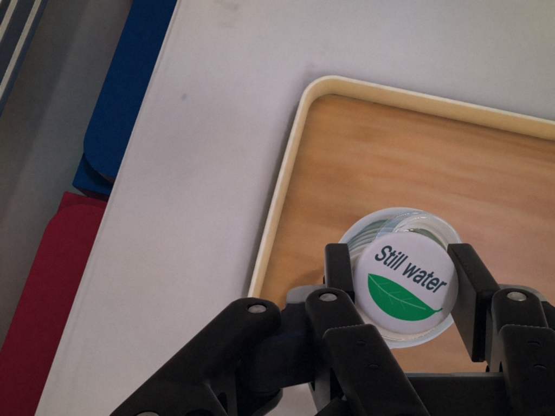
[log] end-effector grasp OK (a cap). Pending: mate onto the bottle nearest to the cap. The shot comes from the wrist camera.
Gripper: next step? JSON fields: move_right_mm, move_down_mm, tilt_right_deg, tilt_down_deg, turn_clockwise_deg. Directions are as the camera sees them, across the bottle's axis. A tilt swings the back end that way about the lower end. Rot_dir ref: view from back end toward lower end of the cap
{"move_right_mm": 10.7, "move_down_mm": -14.4, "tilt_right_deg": 0, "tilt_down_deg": 3, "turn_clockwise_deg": 0}
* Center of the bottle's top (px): (425, 249)
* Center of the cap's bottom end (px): (399, 289)
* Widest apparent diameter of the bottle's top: 76 px
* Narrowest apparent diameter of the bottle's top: 72 px
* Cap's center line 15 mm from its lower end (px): (405, 281)
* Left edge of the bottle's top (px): (387, 250)
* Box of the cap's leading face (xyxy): [348, 240, 450, 340]
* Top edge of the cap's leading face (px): (396, 239)
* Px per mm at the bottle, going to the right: 2.9
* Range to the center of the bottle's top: 22.5 cm
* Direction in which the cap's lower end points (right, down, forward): [0.05, 0.28, 0.96]
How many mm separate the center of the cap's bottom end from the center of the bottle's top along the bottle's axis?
Can't tell exactly from nearly end-on: roughly 0 to 20 mm. A look from the side would settle it.
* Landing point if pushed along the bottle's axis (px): (395, 292)
